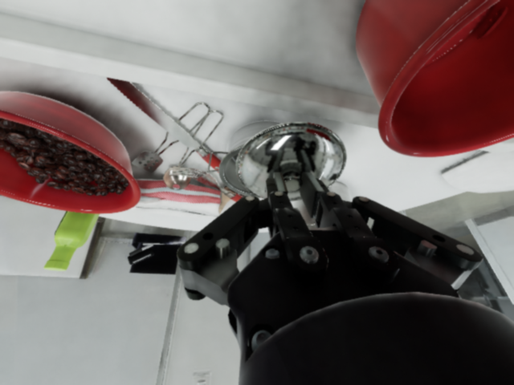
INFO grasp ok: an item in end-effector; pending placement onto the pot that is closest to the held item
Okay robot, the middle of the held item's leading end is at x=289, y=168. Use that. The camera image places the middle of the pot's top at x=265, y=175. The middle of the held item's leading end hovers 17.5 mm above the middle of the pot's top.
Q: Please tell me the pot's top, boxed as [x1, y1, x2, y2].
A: [218, 142, 312, 198]

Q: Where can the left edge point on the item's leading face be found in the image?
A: x=236, y=173

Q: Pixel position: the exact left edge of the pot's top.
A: x=220, y=179

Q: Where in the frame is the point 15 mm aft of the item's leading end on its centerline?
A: x=291, y=181

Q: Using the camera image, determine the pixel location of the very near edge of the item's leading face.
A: x=289, y=121

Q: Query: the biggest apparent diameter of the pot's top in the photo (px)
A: 94 px

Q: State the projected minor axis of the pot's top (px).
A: 56 px

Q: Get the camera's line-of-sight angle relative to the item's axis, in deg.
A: 45.9°

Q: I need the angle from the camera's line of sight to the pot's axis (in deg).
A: 54.5°

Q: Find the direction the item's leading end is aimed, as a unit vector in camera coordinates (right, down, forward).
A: [0.00, -0.79, 0.62]

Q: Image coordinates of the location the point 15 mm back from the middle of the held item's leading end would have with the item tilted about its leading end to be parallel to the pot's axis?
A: x=291, y=182

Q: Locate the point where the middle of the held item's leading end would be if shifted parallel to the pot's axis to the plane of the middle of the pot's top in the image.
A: x=287, y=153

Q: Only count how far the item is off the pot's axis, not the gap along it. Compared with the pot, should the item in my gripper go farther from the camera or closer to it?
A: It should go farther from the camera.

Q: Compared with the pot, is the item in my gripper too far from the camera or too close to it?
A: It's too close to the camera.

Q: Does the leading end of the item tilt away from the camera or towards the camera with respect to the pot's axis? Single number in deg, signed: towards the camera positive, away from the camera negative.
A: -7.2

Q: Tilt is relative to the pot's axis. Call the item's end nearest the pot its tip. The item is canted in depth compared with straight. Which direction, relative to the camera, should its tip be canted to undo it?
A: Toward the camera
